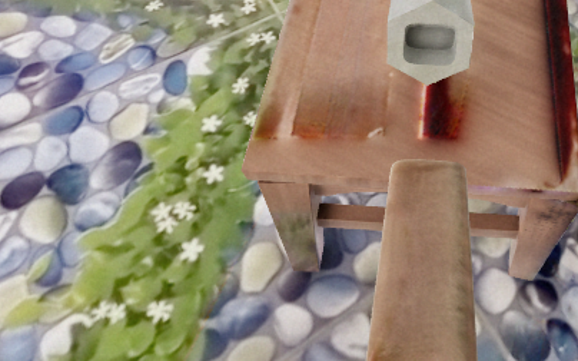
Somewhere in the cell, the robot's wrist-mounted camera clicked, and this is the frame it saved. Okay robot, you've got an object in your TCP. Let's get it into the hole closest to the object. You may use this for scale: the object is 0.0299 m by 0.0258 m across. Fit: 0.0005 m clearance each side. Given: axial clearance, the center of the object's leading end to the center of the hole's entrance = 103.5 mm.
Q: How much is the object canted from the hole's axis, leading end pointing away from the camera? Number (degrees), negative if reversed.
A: 0
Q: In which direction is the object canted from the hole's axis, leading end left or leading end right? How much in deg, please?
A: right, 1°
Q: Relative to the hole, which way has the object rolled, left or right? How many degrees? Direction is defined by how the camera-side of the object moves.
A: 0°
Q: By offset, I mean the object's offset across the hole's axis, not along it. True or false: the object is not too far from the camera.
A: False
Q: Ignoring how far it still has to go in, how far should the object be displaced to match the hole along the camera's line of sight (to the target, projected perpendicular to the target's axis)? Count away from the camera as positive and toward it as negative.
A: -5.6 mm
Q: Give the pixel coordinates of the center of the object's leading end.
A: (428, 179)
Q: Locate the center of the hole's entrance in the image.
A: (429, 45)
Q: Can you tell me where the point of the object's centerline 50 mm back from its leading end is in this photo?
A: (424, 292)
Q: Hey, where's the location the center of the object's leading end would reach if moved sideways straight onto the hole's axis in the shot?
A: (428, 169)
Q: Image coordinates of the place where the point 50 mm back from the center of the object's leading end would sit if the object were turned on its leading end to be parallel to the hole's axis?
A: (426, 293)
